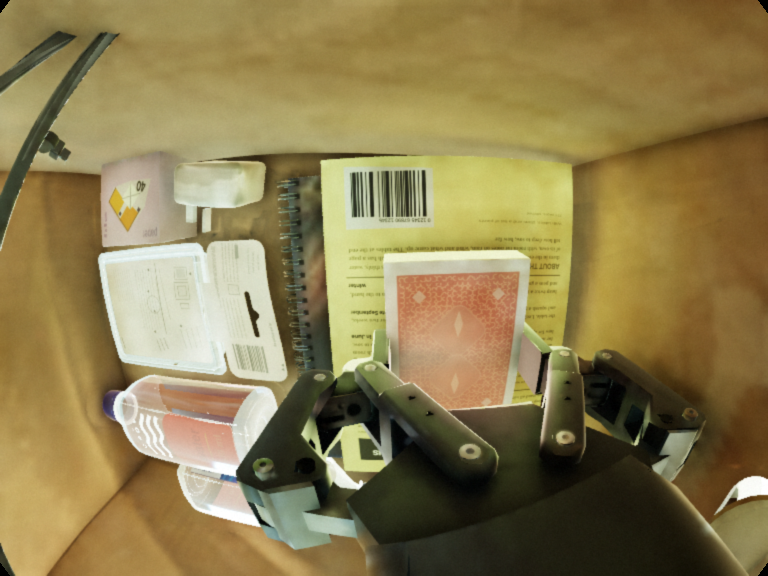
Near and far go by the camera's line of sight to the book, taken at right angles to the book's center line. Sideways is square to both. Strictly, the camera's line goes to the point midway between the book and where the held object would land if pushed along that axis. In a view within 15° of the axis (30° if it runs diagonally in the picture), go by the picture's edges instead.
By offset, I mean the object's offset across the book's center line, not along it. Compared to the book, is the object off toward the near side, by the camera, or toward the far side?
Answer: Toward the near side, 7.9 mm.

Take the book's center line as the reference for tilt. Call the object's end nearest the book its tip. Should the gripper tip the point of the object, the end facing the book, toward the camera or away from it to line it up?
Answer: Away from it

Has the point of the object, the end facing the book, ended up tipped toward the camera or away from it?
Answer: Toward the camera
